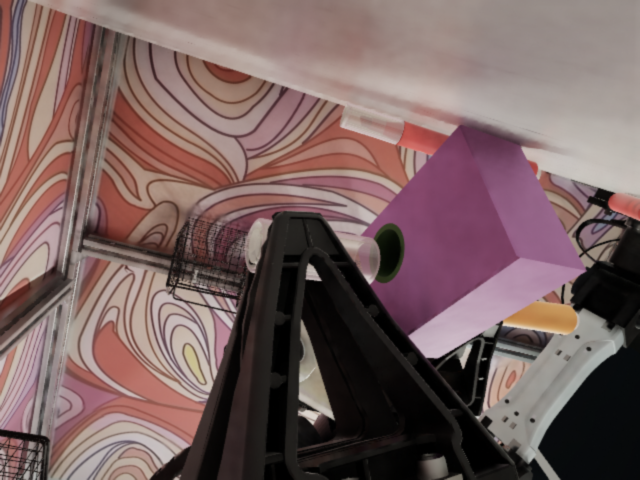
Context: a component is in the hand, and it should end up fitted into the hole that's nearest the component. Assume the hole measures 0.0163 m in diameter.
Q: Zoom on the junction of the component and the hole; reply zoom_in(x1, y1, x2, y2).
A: zoom_in(260, 130, 500, 370)
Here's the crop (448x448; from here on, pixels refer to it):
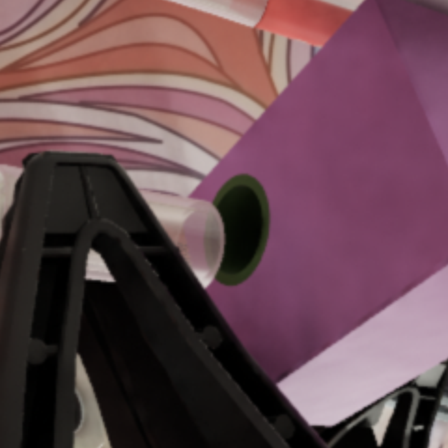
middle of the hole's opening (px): (235, 229)
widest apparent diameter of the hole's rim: 90 px
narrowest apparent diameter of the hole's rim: 51 px
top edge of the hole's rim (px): (242, 185)
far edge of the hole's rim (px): (211, 226)
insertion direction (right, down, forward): [0.89, 0.16, 0.43]
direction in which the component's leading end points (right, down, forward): [0.88, 0.15, 0.45]
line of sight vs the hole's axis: 56 degrees
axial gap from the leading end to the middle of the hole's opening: 0.0120 m
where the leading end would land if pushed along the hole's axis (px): (257, 255)
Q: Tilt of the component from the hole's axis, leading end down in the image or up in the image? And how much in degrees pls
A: up, 1 degree
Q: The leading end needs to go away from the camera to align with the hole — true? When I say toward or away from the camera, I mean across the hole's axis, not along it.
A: yes
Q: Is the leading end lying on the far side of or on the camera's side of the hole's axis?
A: camera's side
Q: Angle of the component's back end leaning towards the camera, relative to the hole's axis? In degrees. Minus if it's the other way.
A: 2
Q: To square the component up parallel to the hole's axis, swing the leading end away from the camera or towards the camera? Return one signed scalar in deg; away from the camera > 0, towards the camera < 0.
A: -2
